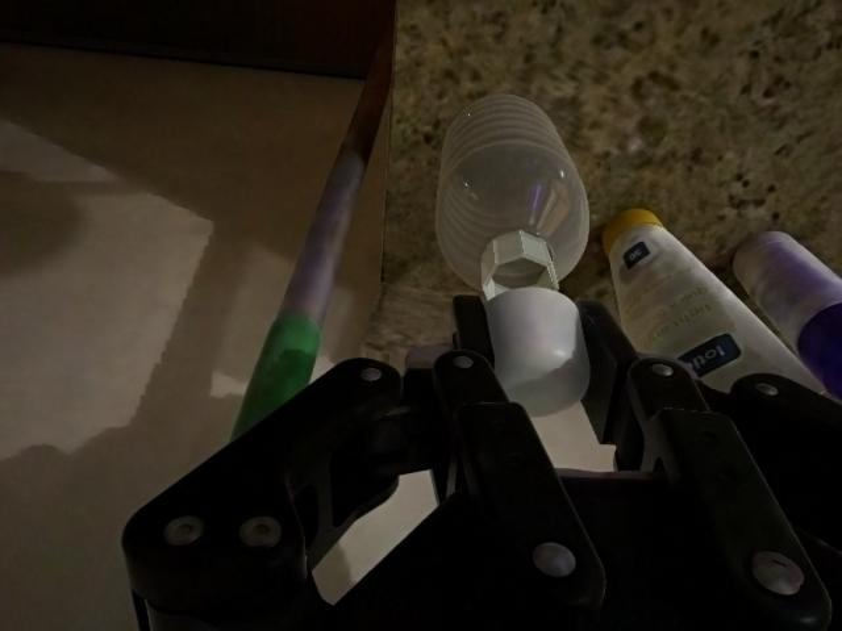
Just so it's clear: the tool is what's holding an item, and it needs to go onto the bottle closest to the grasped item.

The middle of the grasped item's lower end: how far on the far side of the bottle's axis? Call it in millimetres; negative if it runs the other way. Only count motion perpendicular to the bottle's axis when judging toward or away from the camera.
-2
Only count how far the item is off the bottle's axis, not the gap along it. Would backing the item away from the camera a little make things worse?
No
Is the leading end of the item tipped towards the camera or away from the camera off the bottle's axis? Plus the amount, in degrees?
16.1° towards
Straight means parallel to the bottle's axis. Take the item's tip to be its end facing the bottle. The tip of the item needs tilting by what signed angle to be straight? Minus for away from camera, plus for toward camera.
-16.1°
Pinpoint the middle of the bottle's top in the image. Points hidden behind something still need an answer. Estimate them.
x=520, y=287
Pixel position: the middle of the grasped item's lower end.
x=526, y=325
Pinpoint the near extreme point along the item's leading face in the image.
x=520, y=286
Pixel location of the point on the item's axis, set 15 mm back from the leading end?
x=532, y=368
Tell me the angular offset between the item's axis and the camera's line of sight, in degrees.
46.3
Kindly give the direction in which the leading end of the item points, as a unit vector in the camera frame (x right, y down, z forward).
[0.01, -0.70, 0.71]
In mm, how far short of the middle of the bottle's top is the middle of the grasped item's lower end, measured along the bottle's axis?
26 mm
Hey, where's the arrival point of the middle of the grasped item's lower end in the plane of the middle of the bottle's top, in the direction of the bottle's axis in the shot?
x=520, y=282
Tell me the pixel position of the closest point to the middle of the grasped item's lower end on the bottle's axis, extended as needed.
x=526, y=331
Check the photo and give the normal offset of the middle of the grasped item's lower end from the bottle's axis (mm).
2
